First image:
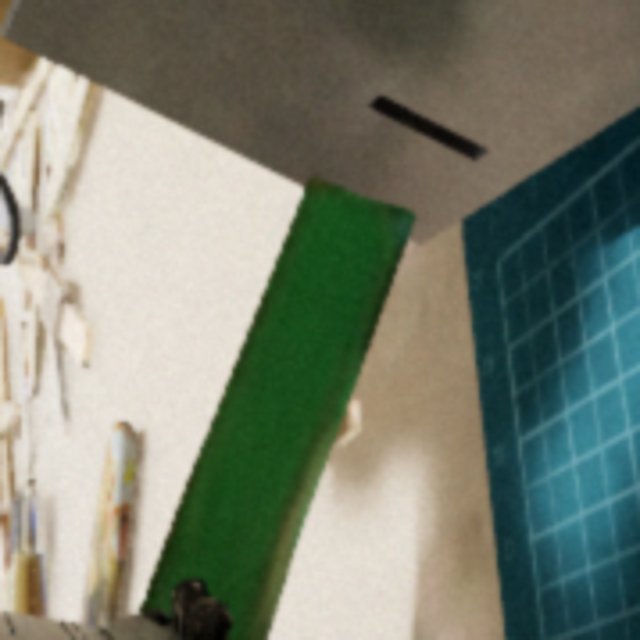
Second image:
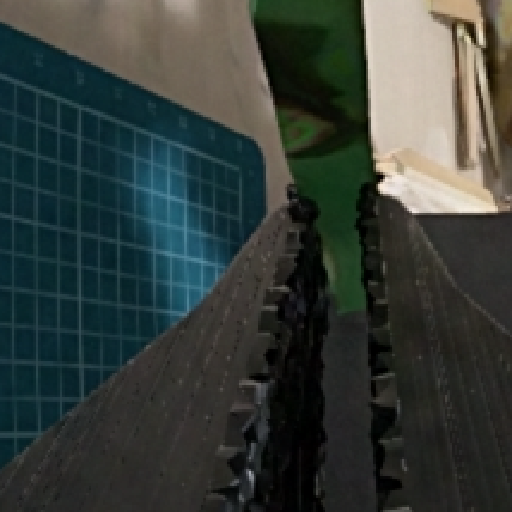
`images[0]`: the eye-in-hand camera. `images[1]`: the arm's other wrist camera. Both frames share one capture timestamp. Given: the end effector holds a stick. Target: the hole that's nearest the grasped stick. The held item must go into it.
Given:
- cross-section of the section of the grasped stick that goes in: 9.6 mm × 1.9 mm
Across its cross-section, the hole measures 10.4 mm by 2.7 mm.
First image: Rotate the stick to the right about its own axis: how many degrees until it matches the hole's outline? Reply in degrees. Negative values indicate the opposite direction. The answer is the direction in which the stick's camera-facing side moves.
11
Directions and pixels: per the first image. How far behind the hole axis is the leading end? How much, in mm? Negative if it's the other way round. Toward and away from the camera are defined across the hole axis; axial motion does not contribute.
2.1
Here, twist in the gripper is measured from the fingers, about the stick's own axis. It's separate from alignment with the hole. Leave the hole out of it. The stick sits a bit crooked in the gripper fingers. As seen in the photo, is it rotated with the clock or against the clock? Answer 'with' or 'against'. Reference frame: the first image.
against
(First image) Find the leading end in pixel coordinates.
[362, 195]
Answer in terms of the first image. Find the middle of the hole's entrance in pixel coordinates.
[428, 128]
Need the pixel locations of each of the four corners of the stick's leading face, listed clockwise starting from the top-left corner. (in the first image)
[312, 169], [418, 212], [413, 220], [308, 178]
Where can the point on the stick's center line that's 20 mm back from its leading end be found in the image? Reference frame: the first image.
[281, 415]
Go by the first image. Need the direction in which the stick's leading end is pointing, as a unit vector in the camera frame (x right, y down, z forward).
[0.35, -0.85, 0.40]
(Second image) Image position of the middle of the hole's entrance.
[351, 330]
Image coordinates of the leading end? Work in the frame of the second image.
[363, 304]
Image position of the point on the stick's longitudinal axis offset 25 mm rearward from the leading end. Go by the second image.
[355, 261]
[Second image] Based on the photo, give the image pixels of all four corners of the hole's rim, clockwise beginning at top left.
[321, 323], [380, 322], [381, 337], [321, 338]
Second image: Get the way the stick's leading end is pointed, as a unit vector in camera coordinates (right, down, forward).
[0.06, 0.30, 0.95]
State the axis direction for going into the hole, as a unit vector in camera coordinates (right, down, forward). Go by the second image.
[0.05, 0.29, 0.96]
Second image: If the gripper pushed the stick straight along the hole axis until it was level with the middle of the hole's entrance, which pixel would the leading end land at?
[365, 314]
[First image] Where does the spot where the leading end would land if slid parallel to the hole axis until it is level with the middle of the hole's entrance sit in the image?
[388, 126]
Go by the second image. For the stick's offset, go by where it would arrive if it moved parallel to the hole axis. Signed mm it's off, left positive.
-2.5 mm
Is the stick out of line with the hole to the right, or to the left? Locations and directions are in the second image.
right
